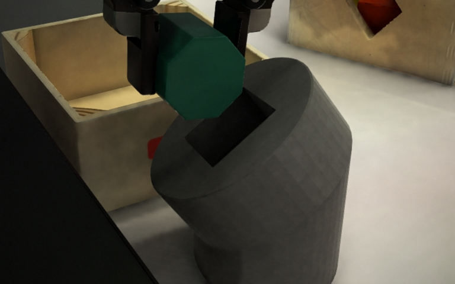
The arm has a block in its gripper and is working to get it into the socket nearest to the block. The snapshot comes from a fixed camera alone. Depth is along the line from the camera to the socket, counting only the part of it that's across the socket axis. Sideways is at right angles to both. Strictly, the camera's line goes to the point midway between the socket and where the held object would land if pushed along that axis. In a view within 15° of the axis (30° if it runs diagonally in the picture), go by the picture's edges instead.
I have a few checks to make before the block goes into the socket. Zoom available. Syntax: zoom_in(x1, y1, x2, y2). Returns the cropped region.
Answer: zoom_in(150, 0, 350, 200)
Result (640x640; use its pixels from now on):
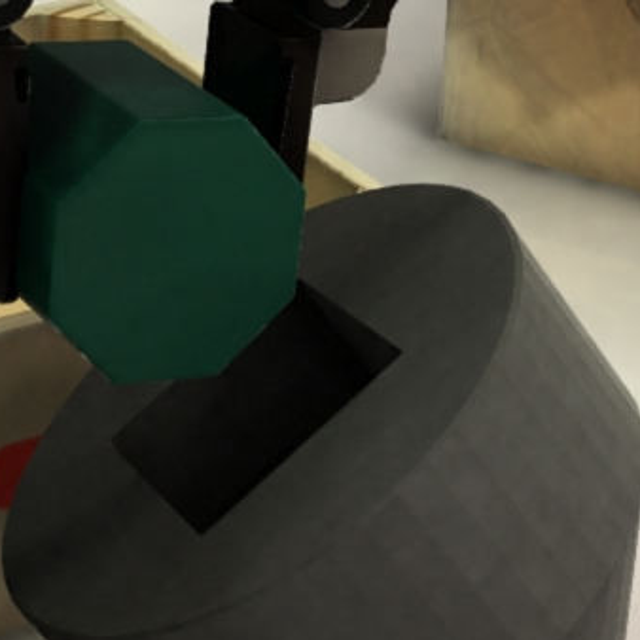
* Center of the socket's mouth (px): (249, 398)
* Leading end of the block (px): (197, 288)
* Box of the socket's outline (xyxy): [105, 273, 406, 536]
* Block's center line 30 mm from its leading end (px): (73, 151)
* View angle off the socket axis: 61.5°
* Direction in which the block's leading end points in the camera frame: [0.56, 0.59, 0.59]
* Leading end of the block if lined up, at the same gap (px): (173, 305)
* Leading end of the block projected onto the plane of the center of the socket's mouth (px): (272, 382)
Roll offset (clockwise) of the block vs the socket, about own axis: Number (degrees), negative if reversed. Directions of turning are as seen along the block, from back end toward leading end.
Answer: -0.5
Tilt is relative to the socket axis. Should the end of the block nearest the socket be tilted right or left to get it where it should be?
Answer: left
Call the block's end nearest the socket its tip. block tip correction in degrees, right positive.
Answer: -2.9
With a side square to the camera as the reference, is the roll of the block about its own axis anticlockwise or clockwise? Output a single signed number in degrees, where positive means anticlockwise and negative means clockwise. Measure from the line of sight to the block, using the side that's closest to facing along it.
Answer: 5.0
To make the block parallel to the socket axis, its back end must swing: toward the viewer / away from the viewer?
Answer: Away
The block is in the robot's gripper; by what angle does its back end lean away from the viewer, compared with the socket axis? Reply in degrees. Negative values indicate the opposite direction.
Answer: -6.6
